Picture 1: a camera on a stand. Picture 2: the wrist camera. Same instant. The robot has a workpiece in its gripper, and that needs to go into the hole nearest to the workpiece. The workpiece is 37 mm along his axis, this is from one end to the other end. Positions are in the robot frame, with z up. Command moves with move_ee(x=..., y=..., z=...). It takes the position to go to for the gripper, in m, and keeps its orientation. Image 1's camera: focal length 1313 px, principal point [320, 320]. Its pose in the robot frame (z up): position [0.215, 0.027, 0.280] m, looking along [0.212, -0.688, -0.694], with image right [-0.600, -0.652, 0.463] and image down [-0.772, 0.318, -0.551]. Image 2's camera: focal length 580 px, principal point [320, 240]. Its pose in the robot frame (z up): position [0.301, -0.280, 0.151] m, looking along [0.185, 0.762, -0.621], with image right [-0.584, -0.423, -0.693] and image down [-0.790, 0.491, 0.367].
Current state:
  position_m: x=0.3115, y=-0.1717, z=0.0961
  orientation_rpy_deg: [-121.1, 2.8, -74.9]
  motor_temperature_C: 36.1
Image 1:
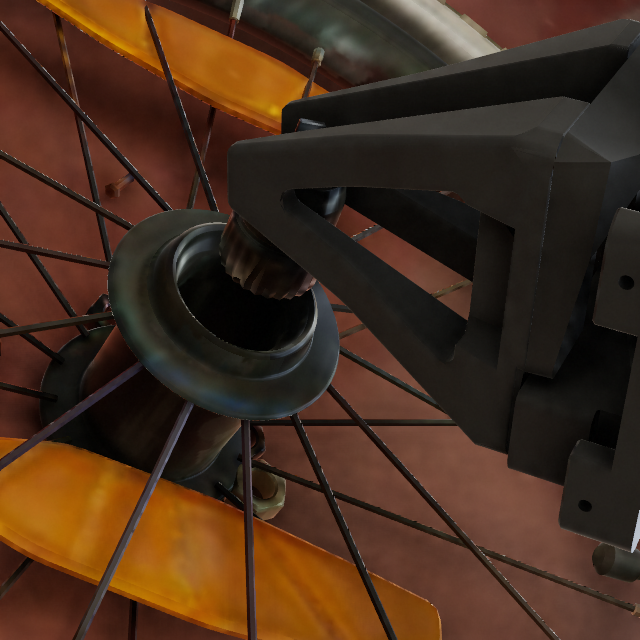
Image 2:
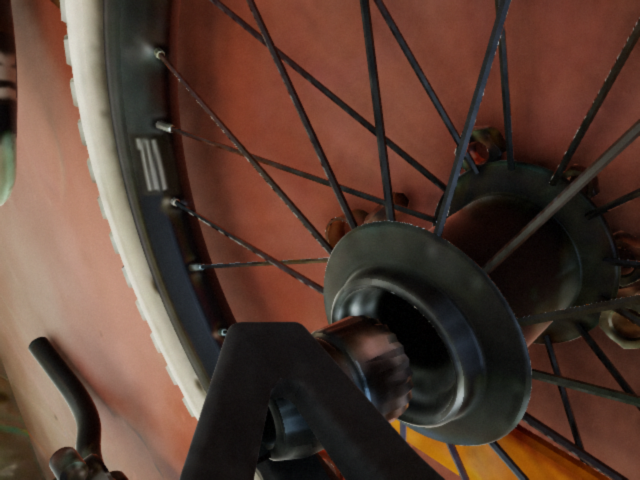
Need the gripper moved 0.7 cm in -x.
move_ee(x=0.3045, y=-0.1717, z=0.0961)
